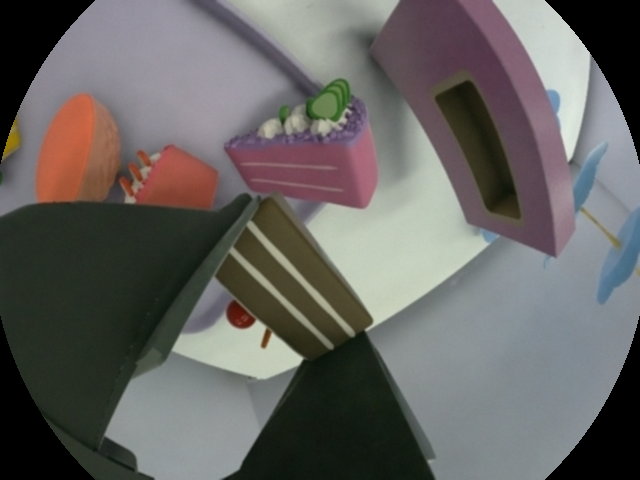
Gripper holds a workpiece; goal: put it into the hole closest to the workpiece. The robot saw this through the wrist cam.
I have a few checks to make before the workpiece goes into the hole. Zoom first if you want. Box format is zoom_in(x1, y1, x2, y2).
zoom_in(230, 0, 620, 390)
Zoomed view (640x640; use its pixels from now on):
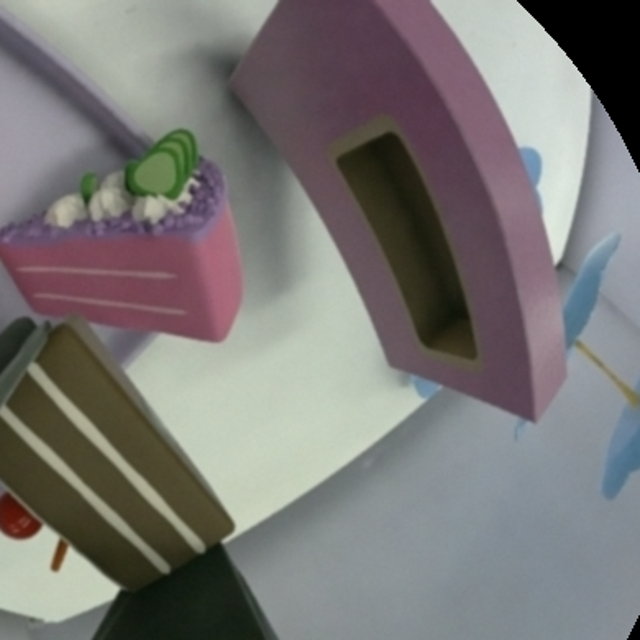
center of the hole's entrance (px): (416, 254)
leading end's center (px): (161, 422)
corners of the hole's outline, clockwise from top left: (332, 158), (394, 127), (483, 363), (419, 346)
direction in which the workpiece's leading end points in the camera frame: [0.81, -0.59, -0.07]
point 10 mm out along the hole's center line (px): (396, 270)
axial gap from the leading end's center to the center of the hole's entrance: 84.7 mm
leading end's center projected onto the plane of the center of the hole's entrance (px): (407, 246)
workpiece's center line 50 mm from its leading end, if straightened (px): (8, 522)
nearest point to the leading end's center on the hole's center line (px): (168, 434)
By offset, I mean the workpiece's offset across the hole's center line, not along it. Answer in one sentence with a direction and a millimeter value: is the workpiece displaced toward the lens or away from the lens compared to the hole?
It is displaced 1.5 mm away from the lens.
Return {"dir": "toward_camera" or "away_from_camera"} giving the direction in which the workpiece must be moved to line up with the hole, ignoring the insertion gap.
{"dir": "toward_camera"}
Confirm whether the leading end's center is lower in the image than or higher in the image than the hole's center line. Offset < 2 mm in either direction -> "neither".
higher
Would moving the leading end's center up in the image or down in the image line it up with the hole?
down
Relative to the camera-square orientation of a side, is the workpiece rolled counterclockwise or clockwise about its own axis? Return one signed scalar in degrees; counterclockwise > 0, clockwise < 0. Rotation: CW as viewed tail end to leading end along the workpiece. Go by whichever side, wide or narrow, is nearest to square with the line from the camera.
-23.0
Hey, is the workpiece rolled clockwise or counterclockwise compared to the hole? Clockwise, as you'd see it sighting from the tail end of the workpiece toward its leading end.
clockwise
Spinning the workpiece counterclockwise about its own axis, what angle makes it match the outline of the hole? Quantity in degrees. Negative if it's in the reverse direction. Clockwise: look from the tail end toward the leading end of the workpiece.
2.7
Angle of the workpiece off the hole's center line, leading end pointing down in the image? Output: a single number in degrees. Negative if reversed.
-1.4
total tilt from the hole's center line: 1.7°
